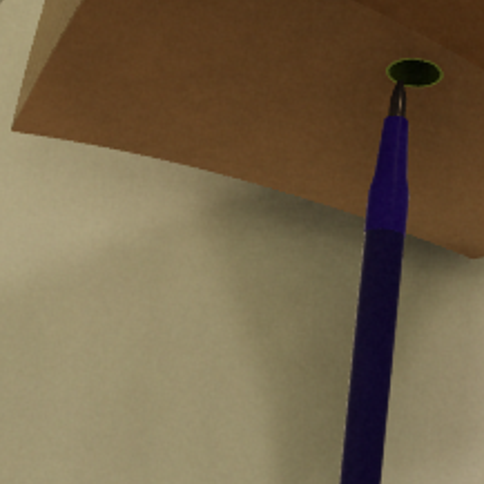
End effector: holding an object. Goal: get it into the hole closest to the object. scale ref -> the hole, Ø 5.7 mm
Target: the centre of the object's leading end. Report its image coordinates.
x=400, y=81

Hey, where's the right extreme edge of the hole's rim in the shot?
x=440, y=75

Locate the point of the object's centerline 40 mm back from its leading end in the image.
x=365, y=430

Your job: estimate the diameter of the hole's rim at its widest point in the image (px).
52 px

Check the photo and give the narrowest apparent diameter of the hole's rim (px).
26 px

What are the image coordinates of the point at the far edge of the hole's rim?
x=413, y=86

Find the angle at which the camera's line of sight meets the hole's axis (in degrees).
56°

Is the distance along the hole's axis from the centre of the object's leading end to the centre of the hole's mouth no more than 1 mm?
No

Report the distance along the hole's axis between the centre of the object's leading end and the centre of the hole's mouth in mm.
2.7 mm

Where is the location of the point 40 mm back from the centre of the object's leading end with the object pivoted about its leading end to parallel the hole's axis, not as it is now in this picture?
x=374, y=431

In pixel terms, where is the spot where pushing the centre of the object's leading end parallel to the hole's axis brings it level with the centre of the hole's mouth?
x=401, y=62

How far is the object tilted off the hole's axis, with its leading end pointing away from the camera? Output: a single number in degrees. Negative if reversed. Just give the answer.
0

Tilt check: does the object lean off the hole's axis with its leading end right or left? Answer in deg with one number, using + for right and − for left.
+1

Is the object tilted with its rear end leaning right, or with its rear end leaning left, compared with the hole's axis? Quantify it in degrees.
Left, 1°

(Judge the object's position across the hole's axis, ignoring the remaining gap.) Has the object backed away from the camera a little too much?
No

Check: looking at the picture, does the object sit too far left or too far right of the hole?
Too far left

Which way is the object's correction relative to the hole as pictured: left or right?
Right

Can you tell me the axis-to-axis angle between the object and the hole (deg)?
1°
